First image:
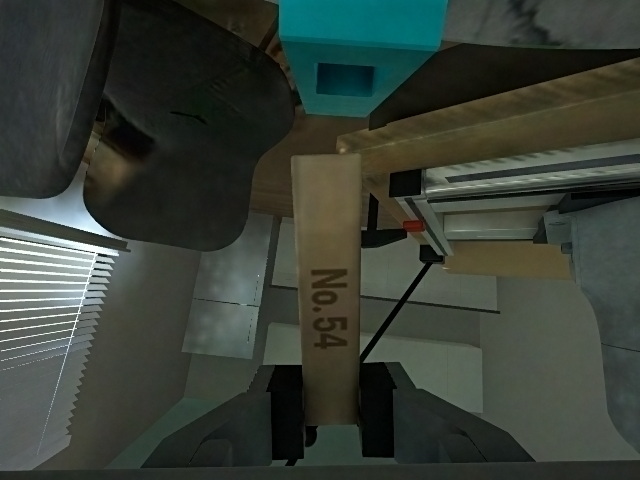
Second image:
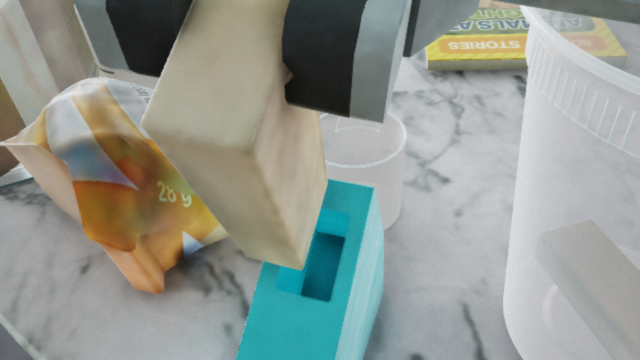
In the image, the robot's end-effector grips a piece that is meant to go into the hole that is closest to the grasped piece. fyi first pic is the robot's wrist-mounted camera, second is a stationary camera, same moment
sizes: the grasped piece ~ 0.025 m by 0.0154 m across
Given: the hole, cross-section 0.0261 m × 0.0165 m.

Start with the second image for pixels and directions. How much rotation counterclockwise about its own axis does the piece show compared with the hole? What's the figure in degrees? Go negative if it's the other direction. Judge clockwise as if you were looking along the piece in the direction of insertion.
-1

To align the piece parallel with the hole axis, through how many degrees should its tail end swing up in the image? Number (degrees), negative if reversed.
-2

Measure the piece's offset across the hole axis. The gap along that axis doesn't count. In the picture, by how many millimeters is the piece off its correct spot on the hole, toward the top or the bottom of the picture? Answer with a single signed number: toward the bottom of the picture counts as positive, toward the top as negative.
-5.0 mm

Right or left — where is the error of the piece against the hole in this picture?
Left

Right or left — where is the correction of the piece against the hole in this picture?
Right

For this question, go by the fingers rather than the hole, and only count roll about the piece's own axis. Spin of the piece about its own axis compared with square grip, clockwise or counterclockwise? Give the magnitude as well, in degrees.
1° clockwise
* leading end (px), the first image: (324, 157)
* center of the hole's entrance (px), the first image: (347, 83)
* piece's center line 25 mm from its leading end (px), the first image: (326, 250)
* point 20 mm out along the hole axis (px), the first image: (341, 166)
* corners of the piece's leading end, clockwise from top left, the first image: (289, 154), (363, 152), (348, 159), (298, 160)
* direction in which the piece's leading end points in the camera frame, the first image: [-0.03, -0.97, -0.25]
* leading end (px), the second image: (287, 218)
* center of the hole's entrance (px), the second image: (313, 251)
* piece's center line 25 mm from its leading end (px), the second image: (274, 184)
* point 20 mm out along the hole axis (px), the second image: (299, 234)
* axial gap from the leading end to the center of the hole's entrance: 1.80 cm
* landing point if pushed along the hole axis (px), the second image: (301, 234)
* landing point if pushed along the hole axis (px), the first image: (329, 77)

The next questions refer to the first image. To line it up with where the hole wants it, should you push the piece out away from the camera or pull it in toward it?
Push out

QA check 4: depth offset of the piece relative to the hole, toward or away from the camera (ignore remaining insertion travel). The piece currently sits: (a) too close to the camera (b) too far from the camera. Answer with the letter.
a
